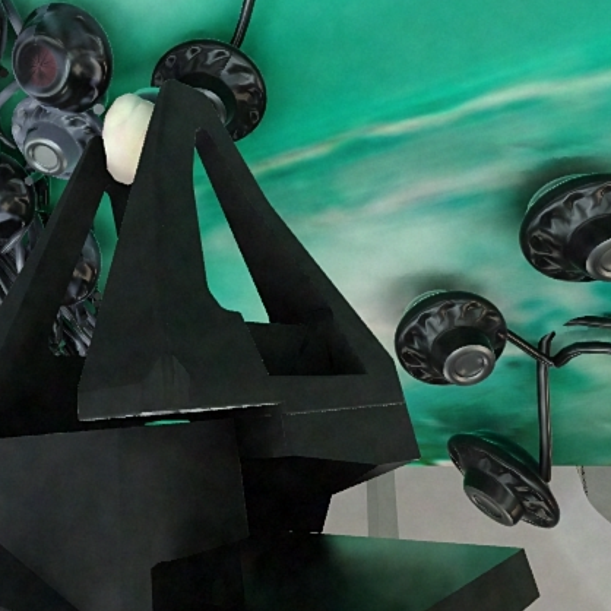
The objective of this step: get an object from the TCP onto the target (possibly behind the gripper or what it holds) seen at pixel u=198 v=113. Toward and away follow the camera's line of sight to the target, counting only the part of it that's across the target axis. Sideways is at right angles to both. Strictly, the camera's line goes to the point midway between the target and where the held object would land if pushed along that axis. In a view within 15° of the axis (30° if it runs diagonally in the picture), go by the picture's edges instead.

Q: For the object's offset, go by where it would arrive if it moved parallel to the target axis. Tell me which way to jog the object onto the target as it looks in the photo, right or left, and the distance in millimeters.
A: Right, 8.6 millimeters

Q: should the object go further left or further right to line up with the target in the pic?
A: further right

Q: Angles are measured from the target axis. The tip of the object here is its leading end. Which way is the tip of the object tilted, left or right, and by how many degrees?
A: Right, 9 degrees

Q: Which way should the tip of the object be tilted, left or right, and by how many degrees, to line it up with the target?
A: Left, 9 degrees

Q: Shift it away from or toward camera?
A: Away

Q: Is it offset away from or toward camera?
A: Toward
